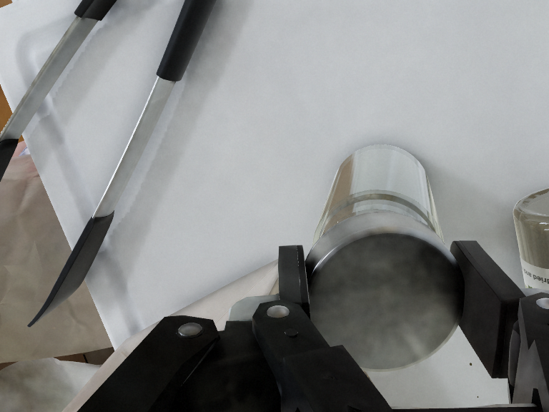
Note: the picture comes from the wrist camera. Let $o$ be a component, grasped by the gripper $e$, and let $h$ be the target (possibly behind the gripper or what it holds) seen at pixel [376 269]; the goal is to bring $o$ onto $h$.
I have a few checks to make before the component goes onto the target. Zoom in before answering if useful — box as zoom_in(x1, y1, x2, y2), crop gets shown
zoom_in(290, 190, 510, 410)
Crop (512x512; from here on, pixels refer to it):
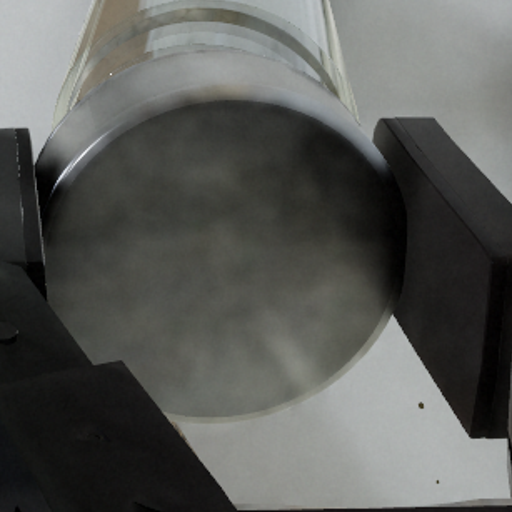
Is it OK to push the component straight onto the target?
No. Tilt the component's rear end 11° left, pivoting on its leading end. Then slide it straight on.
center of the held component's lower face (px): (201, 215)
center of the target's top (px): (200, 184)
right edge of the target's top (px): (353, 195)
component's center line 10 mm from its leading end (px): (216, 253)
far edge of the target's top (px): (194, 316)
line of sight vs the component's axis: 28°
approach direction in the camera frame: [0.19, -0.29, 0.94]
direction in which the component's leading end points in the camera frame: [-0.01, -0.32, 0.95]
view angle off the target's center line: 23°
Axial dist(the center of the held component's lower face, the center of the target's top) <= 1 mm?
no
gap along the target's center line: 9.4 mm
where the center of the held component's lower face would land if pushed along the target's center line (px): (202, 186)
